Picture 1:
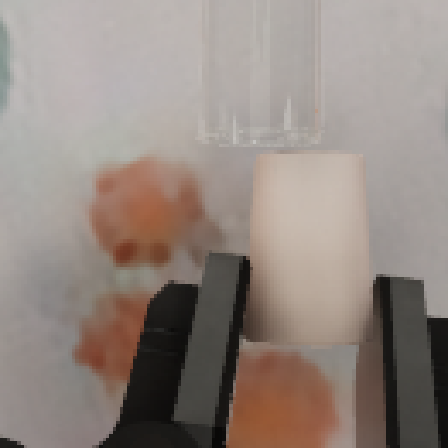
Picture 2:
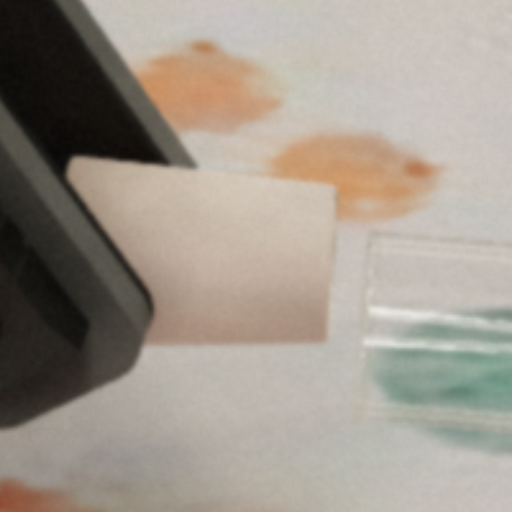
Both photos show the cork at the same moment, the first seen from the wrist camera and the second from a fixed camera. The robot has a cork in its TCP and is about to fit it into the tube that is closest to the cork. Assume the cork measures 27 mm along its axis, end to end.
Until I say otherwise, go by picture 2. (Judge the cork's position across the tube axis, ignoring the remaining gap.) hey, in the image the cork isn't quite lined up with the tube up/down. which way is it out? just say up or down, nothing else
up
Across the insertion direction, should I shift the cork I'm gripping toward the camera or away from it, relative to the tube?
I should shift it away from the camera.
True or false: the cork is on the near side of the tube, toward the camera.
True
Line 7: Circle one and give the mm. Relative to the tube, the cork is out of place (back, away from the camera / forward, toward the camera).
Forward, toward the camera, 12 mm
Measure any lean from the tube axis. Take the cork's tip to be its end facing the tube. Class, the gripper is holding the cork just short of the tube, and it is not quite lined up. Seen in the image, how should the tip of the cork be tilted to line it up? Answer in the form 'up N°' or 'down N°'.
down 2°
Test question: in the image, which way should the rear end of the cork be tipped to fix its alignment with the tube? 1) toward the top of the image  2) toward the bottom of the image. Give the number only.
1
